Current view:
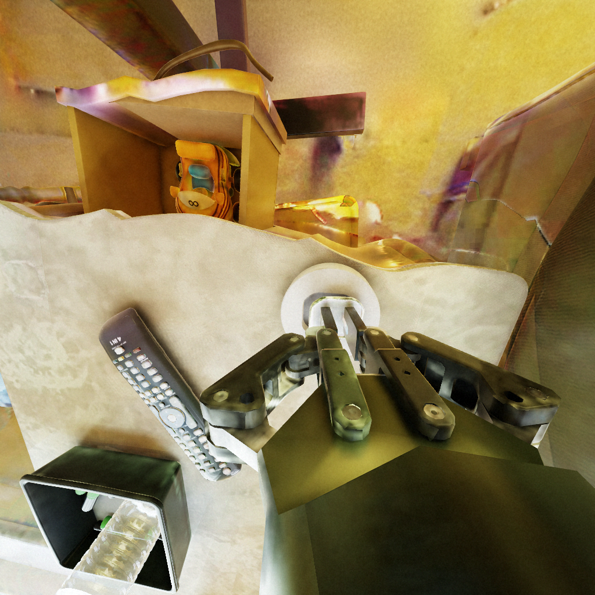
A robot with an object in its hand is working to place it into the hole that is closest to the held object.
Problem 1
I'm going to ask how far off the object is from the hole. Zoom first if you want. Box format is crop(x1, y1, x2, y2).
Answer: crop(280, 240, 410, 370)
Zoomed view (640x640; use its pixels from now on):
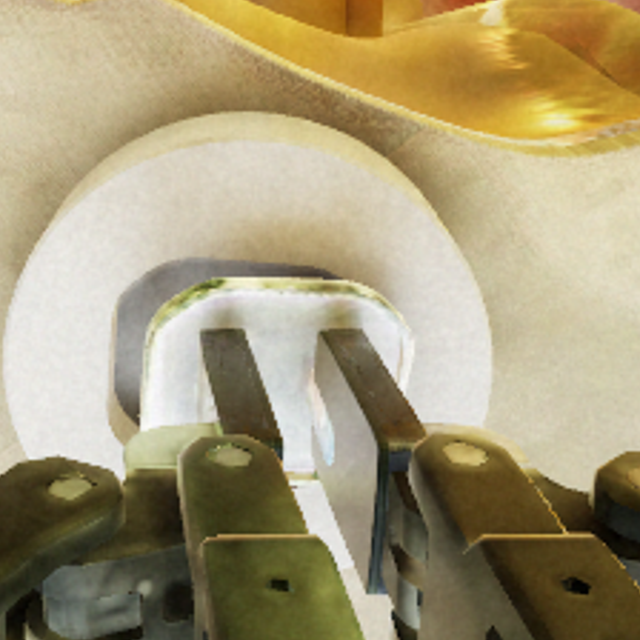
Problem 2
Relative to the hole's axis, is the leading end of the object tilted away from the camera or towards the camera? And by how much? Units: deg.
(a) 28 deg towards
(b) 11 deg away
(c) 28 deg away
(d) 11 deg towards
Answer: d
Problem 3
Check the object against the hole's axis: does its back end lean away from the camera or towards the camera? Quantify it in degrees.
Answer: Away, 11 deg
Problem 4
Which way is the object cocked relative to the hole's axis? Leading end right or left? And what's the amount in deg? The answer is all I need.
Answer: Left, 7 deg
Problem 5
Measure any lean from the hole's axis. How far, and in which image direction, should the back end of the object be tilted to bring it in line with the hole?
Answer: 7° to the left
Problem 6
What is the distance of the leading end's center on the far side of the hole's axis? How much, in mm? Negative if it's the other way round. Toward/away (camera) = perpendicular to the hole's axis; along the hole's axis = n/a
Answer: -1.4
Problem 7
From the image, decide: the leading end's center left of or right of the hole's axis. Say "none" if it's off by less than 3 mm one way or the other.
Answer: Right
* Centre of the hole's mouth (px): [240, 376]
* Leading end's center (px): [271, 379]
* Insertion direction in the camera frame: [0.13, -0.30, 0.94]
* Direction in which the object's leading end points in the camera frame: [-0.01, -0.47, 0.88]
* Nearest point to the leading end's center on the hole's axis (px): [240, 388]
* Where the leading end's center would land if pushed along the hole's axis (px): [270, 367]
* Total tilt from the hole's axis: 13 deg
